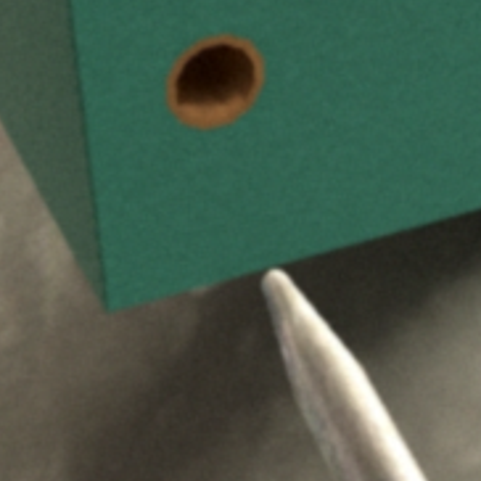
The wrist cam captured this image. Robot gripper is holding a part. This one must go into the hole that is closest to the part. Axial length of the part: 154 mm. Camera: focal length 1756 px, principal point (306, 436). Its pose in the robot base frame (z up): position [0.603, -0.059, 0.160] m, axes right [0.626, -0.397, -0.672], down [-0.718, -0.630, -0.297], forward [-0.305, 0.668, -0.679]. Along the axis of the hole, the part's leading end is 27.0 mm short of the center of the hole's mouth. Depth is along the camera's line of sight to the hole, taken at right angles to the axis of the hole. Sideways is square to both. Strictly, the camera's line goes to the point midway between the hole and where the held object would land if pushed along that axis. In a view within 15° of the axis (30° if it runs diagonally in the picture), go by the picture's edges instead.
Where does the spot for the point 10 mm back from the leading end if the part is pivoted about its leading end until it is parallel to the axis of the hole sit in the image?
(327, 359)
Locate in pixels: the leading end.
(274, 280)
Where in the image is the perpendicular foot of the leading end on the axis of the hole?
(342, 255)
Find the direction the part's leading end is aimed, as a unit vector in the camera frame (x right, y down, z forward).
[-0.29, -0.59, 0.76]
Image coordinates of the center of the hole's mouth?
(215, 82)
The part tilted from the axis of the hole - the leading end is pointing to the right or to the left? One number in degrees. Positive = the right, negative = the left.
3
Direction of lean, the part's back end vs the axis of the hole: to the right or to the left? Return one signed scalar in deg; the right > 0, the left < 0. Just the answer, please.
-3
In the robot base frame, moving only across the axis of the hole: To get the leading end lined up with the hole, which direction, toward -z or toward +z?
-z
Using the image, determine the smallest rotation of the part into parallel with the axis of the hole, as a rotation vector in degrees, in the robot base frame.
[8, 0, 0]
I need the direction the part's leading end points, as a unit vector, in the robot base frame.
[0.01, 0.99, -0.14]
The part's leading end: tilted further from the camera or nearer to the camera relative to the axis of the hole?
Further
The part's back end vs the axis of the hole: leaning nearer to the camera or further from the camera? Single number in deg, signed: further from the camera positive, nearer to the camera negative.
-8
